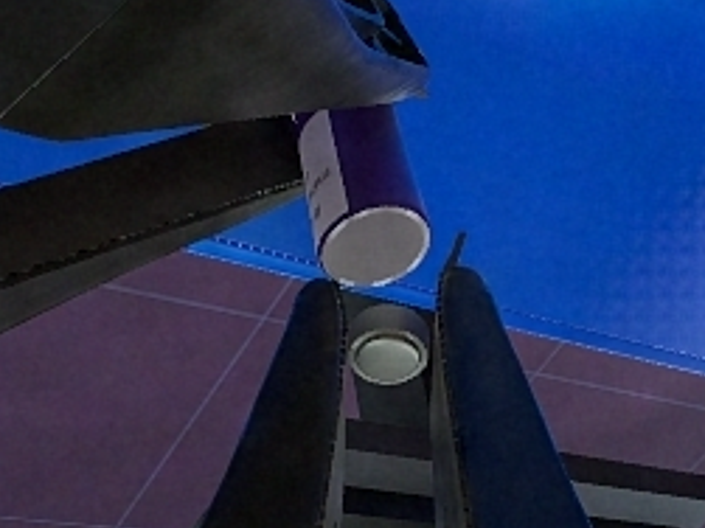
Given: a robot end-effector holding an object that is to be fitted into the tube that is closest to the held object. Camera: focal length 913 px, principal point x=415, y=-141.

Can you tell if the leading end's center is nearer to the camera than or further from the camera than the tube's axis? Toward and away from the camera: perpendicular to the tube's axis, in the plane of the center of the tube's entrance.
further
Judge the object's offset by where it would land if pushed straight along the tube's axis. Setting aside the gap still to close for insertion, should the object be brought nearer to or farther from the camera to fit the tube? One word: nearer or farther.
nearer
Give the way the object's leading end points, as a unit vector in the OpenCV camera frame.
[-0.01, -0.39, 0.92]
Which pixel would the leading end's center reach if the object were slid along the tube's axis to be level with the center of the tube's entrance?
x=378, y=285
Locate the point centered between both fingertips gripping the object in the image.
x=390, y=311
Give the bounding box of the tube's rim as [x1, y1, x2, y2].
[328, 211, 423, 281]
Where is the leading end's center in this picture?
x=388, y=332
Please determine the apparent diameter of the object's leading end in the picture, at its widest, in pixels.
81 px
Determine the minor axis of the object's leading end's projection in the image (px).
58 px
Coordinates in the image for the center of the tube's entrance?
x=376, y=247
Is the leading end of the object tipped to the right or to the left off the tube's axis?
right
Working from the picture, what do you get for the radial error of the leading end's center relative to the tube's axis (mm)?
6 mm
